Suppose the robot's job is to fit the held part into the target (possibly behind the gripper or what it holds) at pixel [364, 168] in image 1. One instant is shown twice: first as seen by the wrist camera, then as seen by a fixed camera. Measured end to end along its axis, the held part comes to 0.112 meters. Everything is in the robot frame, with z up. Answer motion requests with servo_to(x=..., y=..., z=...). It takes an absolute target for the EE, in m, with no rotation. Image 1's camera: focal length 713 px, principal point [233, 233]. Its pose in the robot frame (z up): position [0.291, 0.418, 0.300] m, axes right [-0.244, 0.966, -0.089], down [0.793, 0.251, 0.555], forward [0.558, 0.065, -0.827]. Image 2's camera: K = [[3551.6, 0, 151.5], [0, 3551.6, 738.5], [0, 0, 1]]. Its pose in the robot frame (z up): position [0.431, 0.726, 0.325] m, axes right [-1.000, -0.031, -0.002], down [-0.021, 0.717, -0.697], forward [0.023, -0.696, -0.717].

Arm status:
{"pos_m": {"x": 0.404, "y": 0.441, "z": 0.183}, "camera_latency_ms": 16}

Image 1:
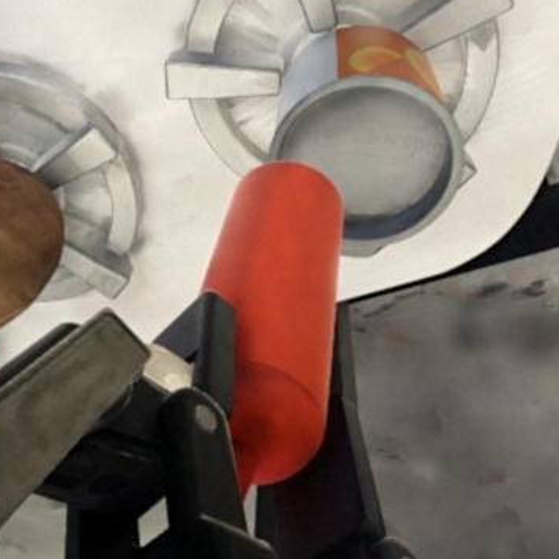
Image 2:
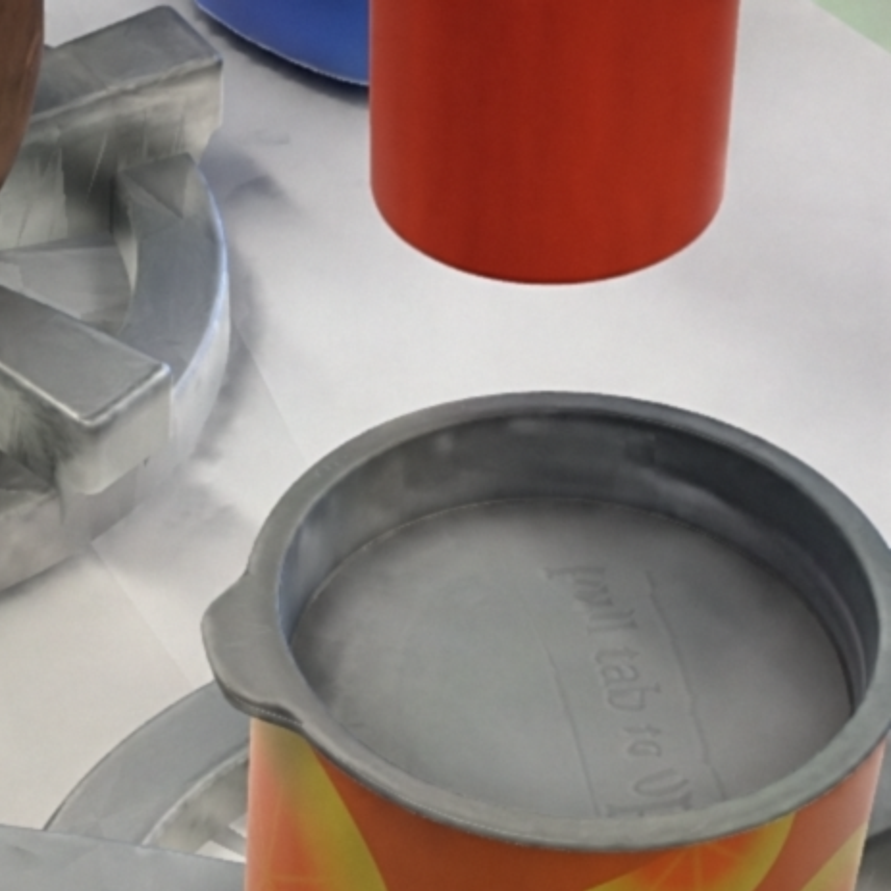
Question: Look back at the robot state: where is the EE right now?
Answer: {"x": 0.404, "y": 0.441, "z": 0.183}

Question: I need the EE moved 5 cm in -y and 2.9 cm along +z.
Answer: servo_to(x=0.404, y=0.391, z=0.212)
